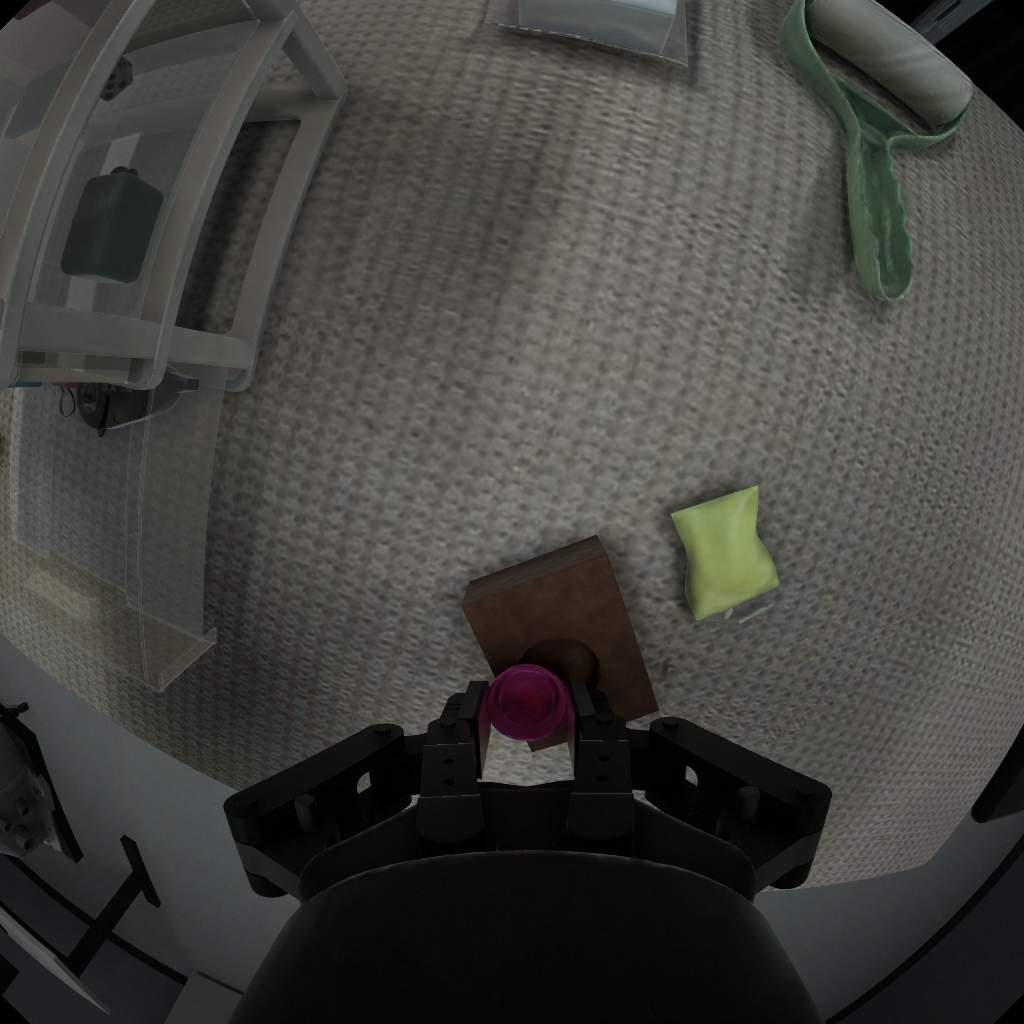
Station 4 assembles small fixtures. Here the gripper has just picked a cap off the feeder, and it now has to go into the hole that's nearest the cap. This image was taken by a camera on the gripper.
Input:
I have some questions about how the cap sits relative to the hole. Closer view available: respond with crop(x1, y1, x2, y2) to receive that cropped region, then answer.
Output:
crop(410, 520, 670, 780)
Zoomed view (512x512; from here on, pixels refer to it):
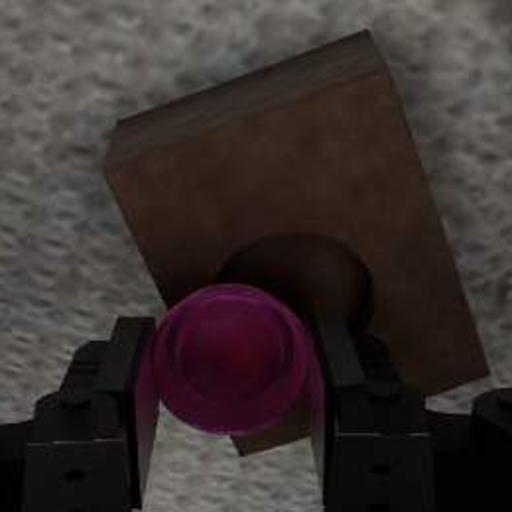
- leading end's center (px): [230, 342]
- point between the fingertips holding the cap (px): [230, 374]
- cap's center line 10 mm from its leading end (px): [230, 364]
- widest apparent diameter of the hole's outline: 166 px
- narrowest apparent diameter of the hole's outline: 139 px
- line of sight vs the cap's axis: 24°
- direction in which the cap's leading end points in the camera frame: [0.03, -0.04, 1.00]
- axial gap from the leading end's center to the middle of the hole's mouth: 6.8 mm
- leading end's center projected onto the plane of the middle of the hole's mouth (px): [230, 324]
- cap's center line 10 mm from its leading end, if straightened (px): [229, 371]

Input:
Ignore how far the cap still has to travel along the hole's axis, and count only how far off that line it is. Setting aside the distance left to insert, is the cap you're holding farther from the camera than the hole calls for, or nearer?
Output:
Farther

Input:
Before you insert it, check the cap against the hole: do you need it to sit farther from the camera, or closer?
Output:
Closer

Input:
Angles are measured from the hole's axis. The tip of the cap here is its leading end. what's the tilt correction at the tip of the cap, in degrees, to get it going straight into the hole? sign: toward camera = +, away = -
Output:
+9°

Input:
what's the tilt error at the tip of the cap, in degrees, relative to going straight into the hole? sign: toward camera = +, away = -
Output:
-9°
